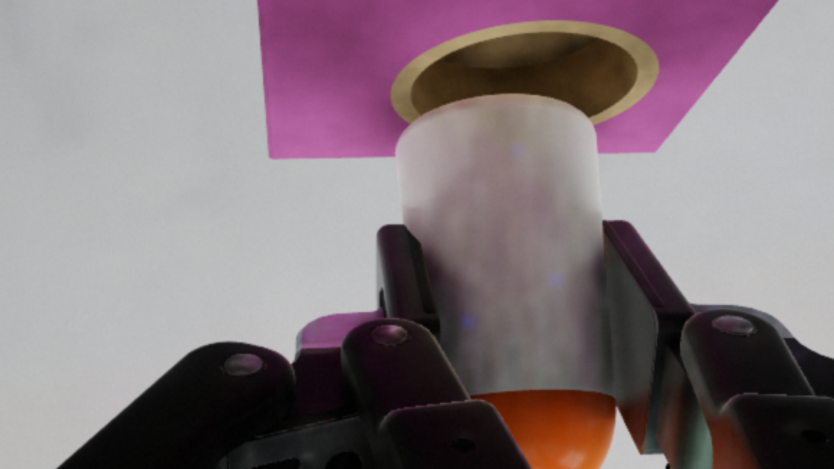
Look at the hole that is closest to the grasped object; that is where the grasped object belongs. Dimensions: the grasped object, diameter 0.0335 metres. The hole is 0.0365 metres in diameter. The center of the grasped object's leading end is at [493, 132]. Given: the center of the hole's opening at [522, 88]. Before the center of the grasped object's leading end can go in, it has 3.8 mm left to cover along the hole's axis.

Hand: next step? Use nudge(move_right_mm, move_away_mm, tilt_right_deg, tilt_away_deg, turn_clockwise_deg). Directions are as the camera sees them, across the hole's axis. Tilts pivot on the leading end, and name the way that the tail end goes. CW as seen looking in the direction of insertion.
nudge(5.5, -7.7, 0, 1, 0)
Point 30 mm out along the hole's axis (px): [541, 264]
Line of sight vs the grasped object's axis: 66°
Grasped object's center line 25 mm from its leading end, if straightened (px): [506, 274]
